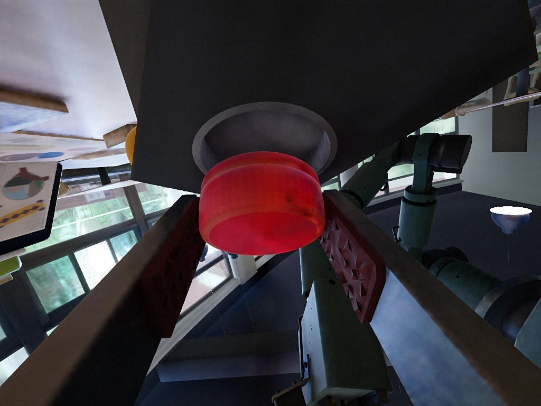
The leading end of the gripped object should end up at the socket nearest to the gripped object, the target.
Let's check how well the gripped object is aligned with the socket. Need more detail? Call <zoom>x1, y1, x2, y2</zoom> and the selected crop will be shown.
<zoom>160, 40, 390, 270</zoom>
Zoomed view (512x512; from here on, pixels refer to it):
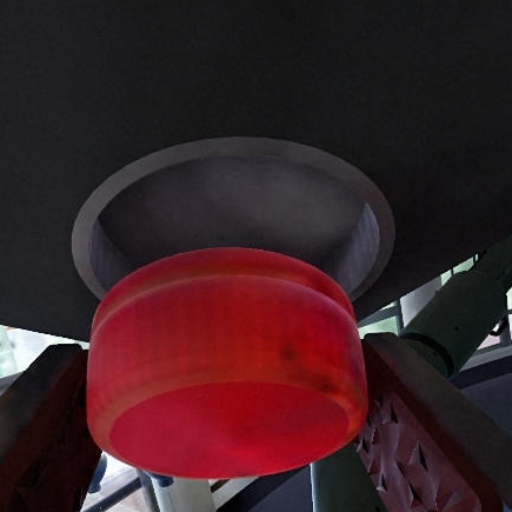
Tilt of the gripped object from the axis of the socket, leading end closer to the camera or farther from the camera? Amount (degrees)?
8° farther
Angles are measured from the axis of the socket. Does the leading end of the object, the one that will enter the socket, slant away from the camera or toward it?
away
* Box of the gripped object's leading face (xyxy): [93, 245, 353, 399]
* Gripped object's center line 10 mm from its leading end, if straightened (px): (228, 399)
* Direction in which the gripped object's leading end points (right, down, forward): [-0.07, -0.84, 0.53]
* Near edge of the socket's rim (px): (232, 153)
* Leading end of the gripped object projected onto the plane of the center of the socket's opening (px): (223, 298)
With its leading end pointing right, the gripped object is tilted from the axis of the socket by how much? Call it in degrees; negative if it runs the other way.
0
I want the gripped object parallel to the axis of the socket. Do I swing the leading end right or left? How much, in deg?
0°
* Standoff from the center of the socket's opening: 7.9 mm
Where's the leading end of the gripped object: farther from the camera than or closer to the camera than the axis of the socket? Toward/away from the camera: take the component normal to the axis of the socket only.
Farther
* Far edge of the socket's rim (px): (237, 333)
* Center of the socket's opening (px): (235, 269)
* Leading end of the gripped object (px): (225, 340)
